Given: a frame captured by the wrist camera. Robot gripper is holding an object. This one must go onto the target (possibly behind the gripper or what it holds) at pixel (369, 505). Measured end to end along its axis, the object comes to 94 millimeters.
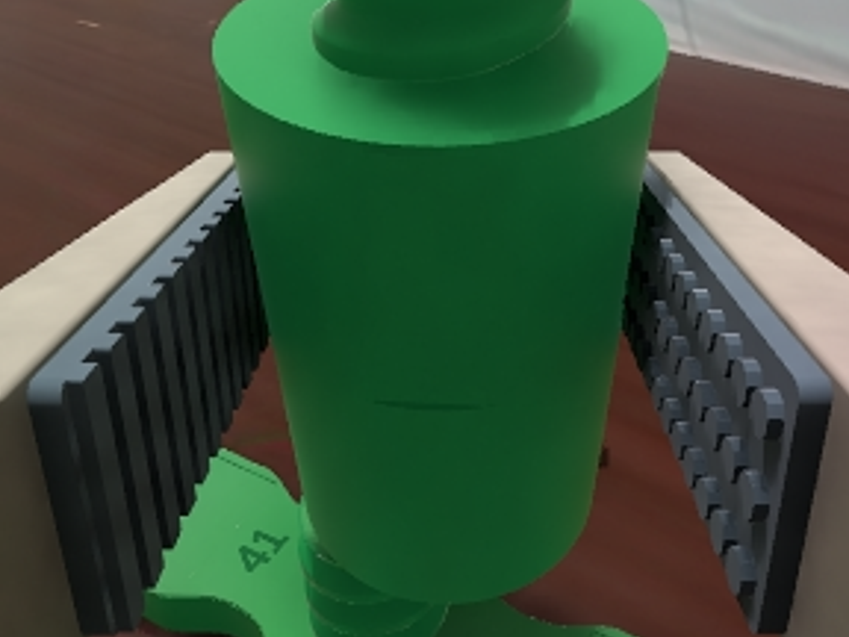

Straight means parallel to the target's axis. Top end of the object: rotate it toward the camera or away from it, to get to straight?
Away

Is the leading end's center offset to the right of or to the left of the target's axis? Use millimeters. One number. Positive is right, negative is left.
12

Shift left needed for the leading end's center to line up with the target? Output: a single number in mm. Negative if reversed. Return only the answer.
12
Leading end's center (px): (448, 471)
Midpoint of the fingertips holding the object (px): (445, 237)
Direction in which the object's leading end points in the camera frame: [0.00, 0.74, 0.67]
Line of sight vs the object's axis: 38 degrees
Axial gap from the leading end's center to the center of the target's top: 7 mm
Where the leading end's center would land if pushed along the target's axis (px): (449, 504)
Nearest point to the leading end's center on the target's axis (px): (366, 472)
